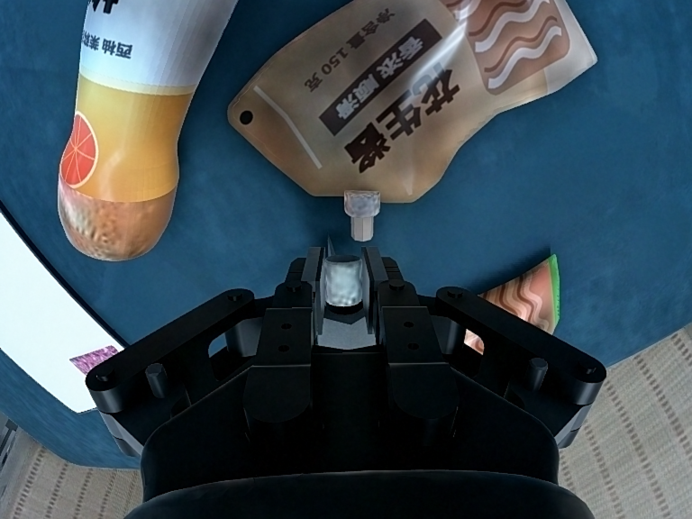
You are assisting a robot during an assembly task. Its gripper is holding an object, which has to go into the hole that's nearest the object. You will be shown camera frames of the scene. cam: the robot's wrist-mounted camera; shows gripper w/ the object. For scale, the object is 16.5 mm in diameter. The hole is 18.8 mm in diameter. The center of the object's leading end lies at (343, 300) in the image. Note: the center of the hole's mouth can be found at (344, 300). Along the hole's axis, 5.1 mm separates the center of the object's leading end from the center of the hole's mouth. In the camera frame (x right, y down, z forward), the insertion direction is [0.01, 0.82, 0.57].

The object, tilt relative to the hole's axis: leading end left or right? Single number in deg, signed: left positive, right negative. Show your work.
Leading end at (343, 300)
10 mm back along its center line: (343, 279)
If it were straight, that would be at (343, 283)
The difference has a component of 0.3 px right
At about 2.35 px/mm, that's 0.3 / 2.35 = 0.1 mm
Its rear end leans asin(0.1 / 10) = 1° that way, so its leading end points left
So: 1
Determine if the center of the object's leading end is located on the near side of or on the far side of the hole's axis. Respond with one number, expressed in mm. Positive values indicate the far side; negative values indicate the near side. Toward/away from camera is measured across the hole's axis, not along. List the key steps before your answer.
Leading end at (343, 300), hole at (344, 300)
Gap along the axis ≈ 5.1 mm
Pushed straight in, it lands at (343, 309)
Its miss has a component of 8.7 px to the near side
Scale that way ≈ 1.47 px/mm
Offset = 8.7 / 1.47 = 5.9 mm
So: -5.9
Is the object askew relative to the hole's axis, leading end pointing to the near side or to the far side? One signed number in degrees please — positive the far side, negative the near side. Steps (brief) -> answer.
If it were straight, the object would be seen about 49° from end-on
It's seen about 69° from end-on
Its rear end leans 69 - 49 = 20° to the far side, so its leading end points to the near side
So: -20
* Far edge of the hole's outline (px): (344, 287)
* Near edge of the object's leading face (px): (343, 307)
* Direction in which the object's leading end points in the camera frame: [0.01, 0.97, 0.24]
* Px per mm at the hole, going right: 2.2
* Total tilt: 21°
